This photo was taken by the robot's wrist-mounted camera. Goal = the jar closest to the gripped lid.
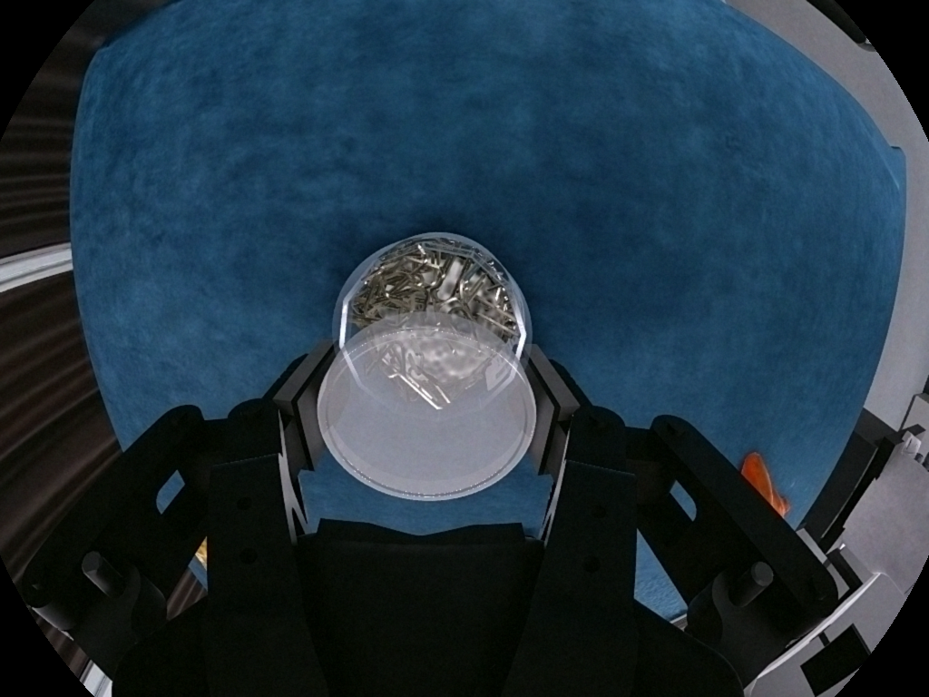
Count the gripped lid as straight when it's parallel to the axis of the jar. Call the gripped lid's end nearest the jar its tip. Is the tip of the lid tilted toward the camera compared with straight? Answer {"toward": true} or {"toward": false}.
{"toward": true}
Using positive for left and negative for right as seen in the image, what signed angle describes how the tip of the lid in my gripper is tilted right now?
4°
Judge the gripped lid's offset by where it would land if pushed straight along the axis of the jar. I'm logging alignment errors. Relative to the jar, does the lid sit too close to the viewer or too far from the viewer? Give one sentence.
It sits too far from the viewer.
